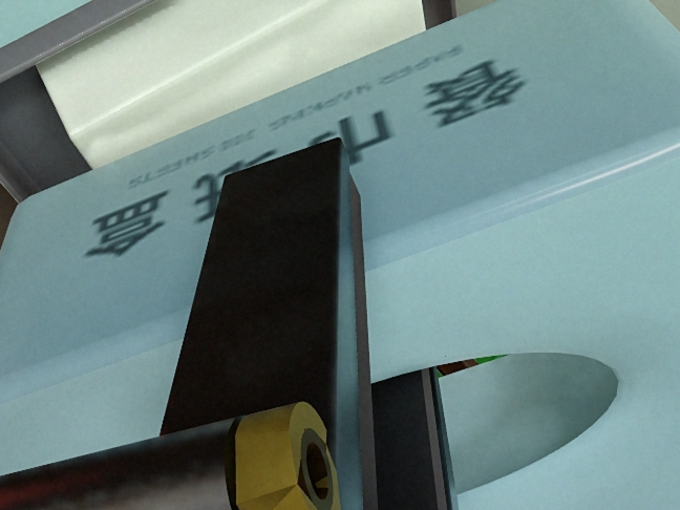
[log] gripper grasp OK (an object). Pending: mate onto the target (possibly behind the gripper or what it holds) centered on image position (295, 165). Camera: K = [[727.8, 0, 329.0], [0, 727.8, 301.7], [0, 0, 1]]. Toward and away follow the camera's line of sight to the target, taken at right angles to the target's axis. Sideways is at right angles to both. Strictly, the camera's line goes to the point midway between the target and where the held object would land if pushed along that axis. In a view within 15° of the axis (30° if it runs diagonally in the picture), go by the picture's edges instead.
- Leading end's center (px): (364, 263)
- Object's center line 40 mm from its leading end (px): (384, 364)
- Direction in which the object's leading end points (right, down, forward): [-0.08, -0.64, 0.76]
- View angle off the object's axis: 38°
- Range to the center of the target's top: 22.6 cm
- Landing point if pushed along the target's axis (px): (301, 181)
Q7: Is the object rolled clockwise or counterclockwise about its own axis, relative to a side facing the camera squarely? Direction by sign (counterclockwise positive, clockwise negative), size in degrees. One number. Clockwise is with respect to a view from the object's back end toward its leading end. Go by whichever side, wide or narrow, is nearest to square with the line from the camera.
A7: 11
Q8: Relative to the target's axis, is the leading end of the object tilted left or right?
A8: Right
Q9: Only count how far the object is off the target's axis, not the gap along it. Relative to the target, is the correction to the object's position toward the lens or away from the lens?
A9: Toward the lens
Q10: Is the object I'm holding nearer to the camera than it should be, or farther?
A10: It's farther than it should be.
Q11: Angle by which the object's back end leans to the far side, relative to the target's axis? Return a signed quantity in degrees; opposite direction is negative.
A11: -19
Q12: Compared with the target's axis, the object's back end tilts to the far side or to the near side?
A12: Near side
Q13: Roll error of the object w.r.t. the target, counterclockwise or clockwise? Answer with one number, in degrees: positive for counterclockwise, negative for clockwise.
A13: 4
